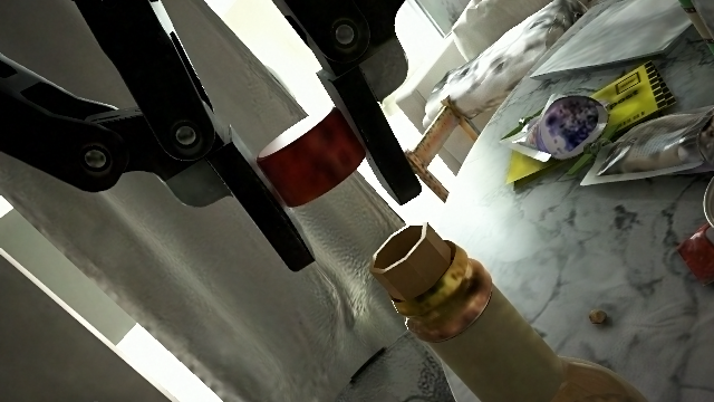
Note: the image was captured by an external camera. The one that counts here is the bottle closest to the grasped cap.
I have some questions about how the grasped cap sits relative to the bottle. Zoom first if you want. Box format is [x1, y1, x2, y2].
[200, 90, 440, 330]
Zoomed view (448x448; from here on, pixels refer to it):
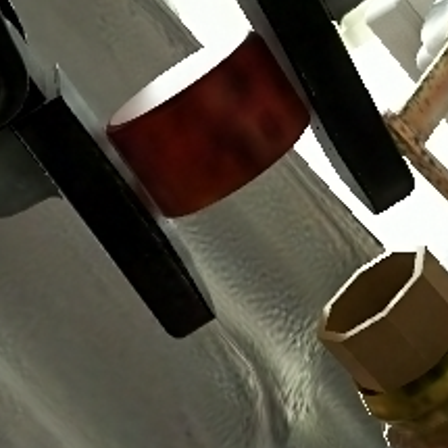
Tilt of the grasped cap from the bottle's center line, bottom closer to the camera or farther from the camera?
farther
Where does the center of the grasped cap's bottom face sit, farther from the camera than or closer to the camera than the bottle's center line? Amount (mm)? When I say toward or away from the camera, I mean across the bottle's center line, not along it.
3 mm farther
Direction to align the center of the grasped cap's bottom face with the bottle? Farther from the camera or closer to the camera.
closer
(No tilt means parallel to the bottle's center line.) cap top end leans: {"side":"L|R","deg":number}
{"side":"R","deg":7.5}
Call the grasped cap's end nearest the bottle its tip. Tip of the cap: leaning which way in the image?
Left
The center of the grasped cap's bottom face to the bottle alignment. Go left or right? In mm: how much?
2 mm right
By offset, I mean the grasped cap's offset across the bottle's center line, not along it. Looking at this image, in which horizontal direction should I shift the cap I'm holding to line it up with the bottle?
To the right.
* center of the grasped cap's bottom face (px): [235, 163]
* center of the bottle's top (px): [370, 291]
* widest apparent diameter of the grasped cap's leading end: 180 px
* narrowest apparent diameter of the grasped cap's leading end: 44 px
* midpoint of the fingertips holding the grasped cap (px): [283, 242]
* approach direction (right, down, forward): [0.64, 0.72, 0.26]
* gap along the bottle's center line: 25 mm
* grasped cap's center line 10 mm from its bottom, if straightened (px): [185, 108]
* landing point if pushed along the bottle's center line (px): [353, 295]
